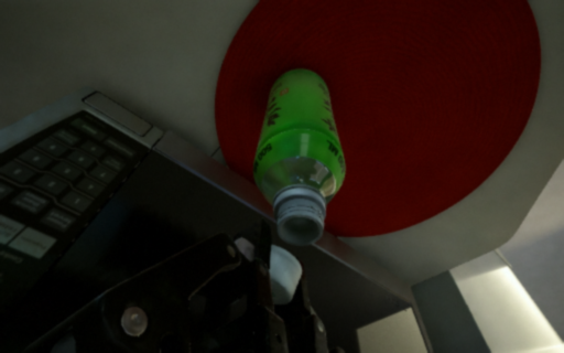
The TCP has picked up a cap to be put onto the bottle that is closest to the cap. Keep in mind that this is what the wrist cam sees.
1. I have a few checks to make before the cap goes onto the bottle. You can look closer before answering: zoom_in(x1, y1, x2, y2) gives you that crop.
zoom_in(200, 180, 350, 330)
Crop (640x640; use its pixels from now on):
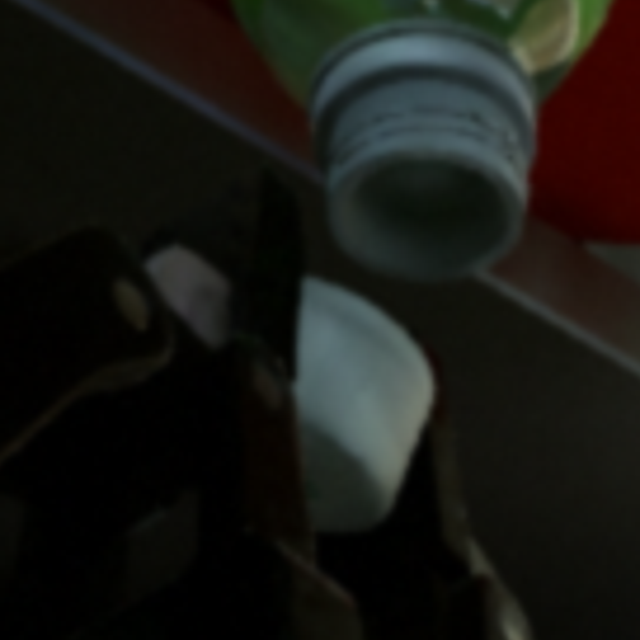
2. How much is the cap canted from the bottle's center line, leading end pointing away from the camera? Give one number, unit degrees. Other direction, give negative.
-4.9
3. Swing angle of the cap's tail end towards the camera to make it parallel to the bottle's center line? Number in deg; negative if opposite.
4.9
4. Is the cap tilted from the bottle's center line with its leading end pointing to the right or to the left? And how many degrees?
right, 19.2 degrees
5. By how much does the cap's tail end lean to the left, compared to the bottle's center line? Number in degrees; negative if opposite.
19.2
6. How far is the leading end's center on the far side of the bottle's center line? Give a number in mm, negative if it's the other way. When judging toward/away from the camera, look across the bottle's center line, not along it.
13.5
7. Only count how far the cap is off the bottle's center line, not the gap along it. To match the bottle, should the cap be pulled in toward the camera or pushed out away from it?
Pulled in
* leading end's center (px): (326, 345)
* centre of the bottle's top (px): (424, 219)
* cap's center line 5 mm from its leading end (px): (310, 378)
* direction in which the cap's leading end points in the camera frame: [0.37, -0.61, 0.70]
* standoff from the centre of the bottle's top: 9.8 mm
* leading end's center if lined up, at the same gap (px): (425, 280)
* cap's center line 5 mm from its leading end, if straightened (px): (323, 378)
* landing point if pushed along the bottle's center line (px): (331, 283)
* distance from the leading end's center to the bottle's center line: 18.1 mm
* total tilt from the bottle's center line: 19.8 degrees
